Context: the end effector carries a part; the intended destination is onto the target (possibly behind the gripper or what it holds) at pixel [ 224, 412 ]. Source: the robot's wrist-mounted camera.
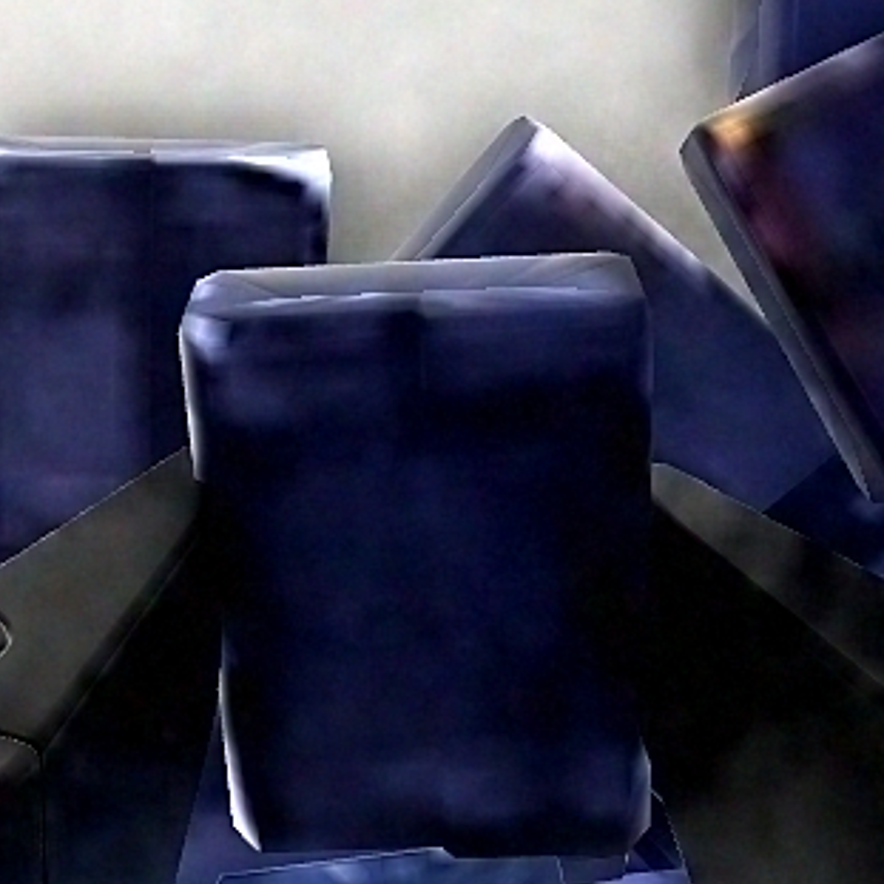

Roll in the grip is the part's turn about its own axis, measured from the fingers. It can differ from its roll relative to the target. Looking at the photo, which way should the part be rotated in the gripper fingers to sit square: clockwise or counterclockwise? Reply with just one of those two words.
clockwise
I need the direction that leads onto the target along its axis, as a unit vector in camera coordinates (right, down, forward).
[-0.04, -0.23, 0.97]
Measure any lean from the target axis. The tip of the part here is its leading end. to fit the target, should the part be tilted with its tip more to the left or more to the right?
left
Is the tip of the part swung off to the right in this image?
Yes.
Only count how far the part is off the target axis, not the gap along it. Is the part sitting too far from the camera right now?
Yes
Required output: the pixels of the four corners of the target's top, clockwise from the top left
[144, 168], [315, 172], [297, 635], [141, 634]
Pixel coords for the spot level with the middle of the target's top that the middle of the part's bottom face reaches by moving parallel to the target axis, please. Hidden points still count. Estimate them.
[406, 451]
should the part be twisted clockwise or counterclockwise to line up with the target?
clockwise
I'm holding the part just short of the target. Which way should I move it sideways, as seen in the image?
Left.
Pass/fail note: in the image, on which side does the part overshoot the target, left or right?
Right
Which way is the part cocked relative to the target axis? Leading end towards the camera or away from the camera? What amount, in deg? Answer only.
Towards, 3 degrees
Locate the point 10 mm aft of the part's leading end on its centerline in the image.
[431, 586]
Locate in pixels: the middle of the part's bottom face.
[427, 517]
